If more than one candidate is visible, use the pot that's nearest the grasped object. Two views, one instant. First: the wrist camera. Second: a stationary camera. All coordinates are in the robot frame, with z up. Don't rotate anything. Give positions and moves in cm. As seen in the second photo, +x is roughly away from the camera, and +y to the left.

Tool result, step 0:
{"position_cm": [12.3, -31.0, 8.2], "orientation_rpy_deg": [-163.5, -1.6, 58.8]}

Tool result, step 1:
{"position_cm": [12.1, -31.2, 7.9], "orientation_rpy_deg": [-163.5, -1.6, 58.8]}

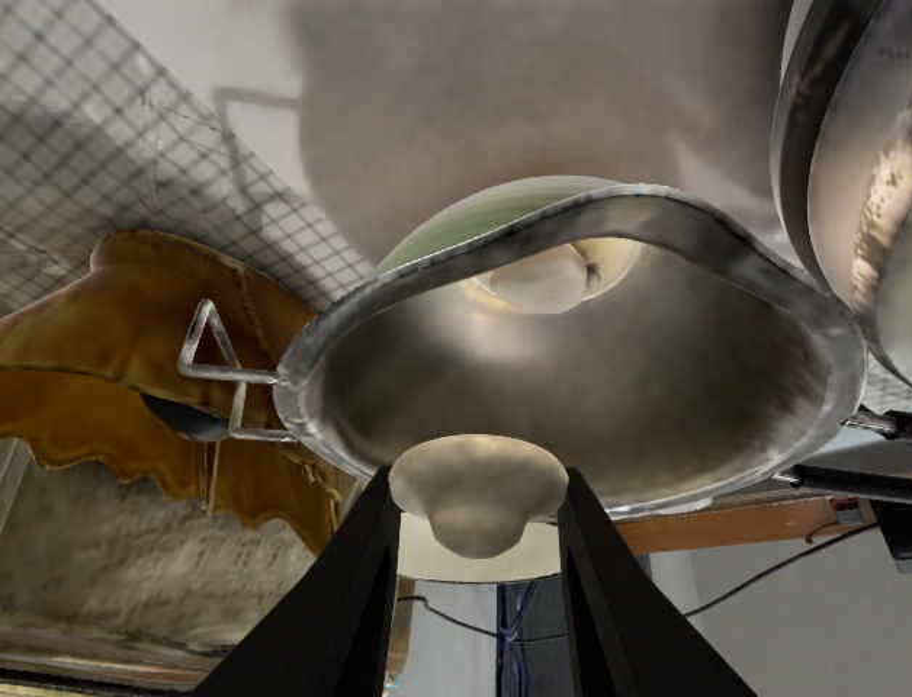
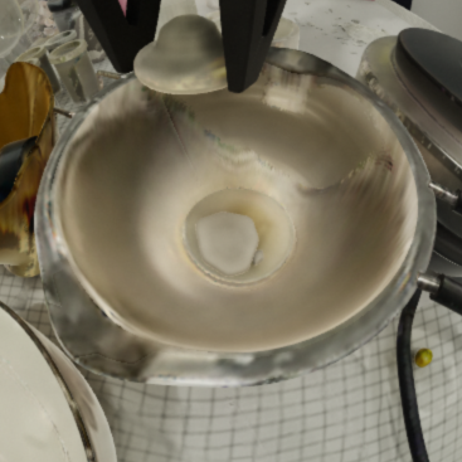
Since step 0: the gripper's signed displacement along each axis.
[-0.2, -0.2, -0.3]

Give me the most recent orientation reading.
[-163.5, -1.6, 58.8]

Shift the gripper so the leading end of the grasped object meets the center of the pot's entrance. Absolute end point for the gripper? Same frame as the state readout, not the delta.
[10.1, -32.1, 6.3]
